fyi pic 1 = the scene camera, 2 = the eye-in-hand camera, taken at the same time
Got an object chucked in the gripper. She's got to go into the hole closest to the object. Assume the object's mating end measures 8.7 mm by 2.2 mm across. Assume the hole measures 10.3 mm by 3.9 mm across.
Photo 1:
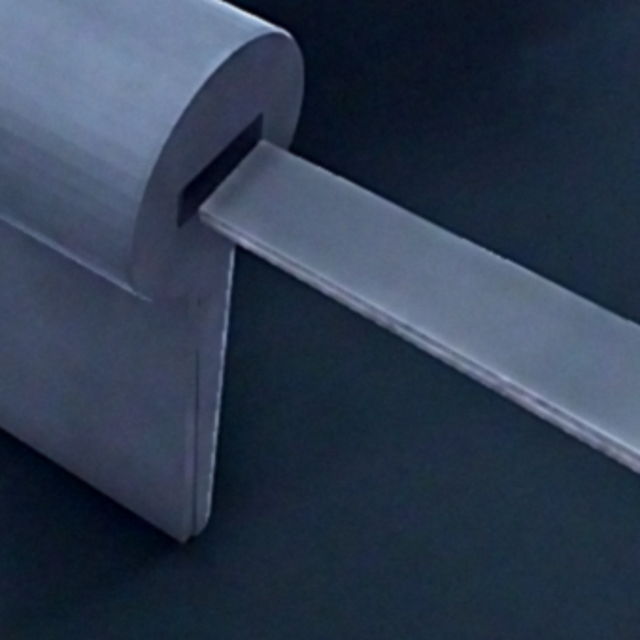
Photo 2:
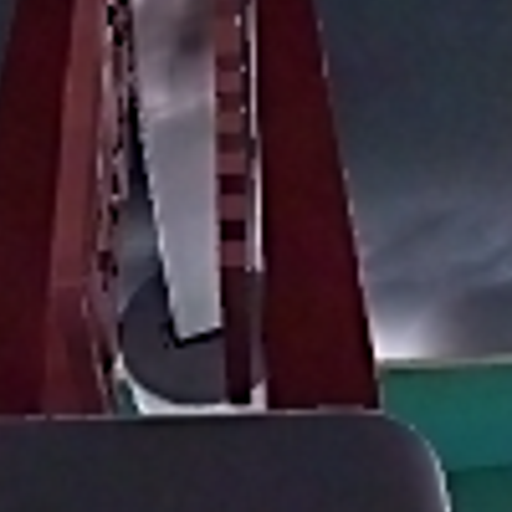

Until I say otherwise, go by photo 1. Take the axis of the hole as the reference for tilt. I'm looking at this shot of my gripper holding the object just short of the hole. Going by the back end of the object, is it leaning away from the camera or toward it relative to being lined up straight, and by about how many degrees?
Toward the camera, 5°
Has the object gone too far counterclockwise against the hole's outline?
Yes
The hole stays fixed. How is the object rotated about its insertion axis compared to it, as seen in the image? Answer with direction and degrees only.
counterclockwise 11 degrees
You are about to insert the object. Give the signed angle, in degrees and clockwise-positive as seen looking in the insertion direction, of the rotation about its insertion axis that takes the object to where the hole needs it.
+11°
